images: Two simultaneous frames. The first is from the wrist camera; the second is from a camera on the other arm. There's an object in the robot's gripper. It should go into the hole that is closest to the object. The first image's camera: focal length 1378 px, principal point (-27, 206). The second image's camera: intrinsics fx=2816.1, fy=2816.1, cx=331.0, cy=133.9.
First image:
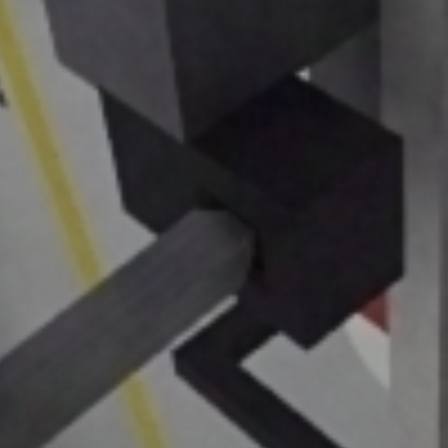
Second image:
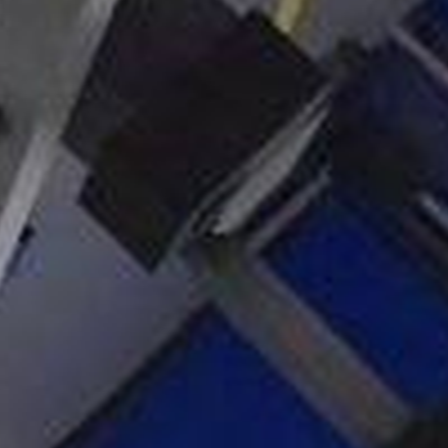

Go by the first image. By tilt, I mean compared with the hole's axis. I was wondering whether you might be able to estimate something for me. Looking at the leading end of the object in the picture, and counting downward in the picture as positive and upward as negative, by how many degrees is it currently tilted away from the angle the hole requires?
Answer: -2°
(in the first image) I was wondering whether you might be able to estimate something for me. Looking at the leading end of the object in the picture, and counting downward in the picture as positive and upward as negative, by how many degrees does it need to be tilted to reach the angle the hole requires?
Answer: +2°
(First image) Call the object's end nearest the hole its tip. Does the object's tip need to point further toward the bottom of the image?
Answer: Yes
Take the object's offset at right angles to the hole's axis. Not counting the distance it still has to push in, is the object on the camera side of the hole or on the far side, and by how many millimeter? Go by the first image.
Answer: On the camera side, 9 mm.
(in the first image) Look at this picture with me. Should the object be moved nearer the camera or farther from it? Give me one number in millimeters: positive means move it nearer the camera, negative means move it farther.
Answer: -9 mm
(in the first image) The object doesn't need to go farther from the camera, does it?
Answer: Yes, it does.
